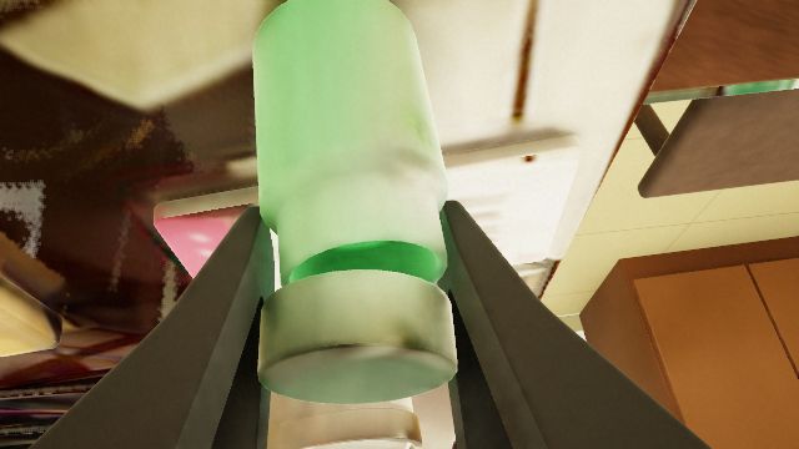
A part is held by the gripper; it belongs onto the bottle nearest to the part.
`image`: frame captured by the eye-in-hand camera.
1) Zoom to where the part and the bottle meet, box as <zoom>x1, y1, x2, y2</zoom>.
<zoom>190, 89, 550, 449</zoom>
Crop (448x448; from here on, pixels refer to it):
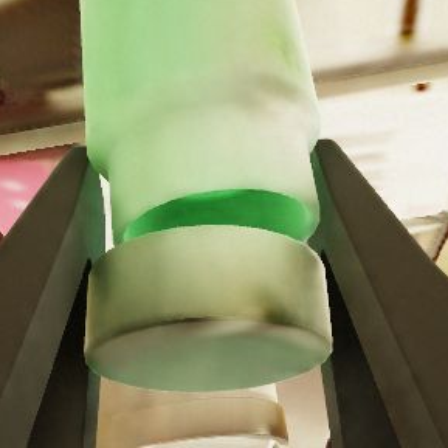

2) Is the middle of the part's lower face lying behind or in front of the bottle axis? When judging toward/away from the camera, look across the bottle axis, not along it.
Behind

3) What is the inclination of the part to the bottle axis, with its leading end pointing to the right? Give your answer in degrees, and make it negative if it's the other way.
+5

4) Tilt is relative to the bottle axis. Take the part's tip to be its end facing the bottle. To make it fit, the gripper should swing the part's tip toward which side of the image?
Left

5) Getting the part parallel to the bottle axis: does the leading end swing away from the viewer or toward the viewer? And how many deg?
1° toward

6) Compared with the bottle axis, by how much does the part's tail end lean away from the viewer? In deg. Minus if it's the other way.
-1

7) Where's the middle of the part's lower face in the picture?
x=207, y=275

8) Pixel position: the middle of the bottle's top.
x=218, y=235

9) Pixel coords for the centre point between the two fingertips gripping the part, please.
x=204, y=171

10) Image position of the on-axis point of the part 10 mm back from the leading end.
x=209, y=352

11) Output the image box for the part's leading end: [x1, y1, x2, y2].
[89, 223, 323, 316]

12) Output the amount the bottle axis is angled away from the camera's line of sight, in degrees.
65

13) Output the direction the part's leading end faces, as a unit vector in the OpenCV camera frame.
[-0.06, -0.86, 0.51]

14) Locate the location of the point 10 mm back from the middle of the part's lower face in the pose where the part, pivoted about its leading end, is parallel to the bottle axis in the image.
x=217, y=352

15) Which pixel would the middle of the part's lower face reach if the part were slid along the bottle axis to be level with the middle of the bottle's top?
x=206, y=263
